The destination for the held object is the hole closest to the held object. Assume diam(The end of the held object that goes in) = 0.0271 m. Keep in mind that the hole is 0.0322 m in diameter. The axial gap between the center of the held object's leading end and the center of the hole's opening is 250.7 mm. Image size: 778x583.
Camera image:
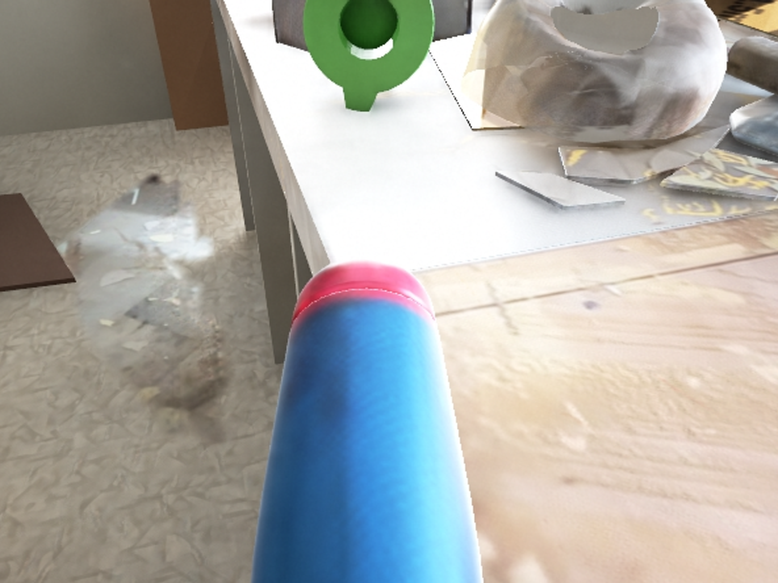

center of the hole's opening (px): (368, 27)
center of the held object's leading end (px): (363, 294)
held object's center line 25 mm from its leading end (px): (364, 402)
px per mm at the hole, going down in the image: 2.1
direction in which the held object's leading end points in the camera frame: [-0.01, -0.72, 0.70]
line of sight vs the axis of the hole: 12°
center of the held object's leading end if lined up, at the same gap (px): (363, 313)
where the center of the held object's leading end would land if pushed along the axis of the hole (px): (368, 18)

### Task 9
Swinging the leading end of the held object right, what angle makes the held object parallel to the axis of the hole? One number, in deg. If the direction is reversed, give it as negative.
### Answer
1

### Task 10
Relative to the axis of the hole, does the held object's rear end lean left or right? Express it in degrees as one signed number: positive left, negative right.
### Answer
-1

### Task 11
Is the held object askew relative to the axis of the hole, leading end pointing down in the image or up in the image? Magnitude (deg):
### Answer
9° up

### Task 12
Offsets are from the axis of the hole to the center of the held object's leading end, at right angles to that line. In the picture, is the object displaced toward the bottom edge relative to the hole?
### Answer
No

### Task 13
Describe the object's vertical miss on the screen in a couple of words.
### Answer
Too far up
